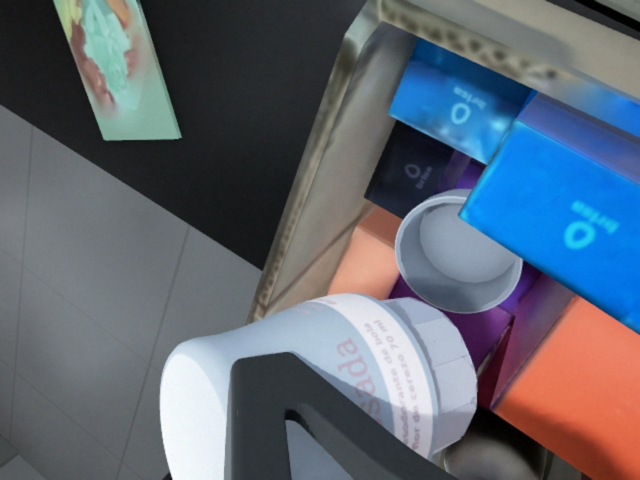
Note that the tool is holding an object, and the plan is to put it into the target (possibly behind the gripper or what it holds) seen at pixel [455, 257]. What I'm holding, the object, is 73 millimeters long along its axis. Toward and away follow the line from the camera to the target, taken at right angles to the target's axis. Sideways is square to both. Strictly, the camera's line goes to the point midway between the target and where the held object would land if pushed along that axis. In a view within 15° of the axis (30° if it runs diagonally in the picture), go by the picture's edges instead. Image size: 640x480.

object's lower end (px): (415, 371)
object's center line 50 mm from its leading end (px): (278, 415)
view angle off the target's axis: 27.9°
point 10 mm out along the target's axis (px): (448, 266)
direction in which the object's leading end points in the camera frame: [0.79, -0.08, 0.60]
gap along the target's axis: 73.9 mm
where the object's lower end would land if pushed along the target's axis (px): (470, 270)
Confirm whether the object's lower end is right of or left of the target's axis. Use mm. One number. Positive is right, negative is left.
+8.1
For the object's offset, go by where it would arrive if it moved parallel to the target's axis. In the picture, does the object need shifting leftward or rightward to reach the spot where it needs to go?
It needs shifting leftward.
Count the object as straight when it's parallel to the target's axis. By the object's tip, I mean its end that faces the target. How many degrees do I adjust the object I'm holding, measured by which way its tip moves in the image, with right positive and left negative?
-28.6°
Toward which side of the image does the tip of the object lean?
Right
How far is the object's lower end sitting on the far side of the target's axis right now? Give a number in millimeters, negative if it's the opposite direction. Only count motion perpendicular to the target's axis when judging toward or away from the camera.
+2.0
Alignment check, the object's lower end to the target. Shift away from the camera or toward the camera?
toward
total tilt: 28.6°
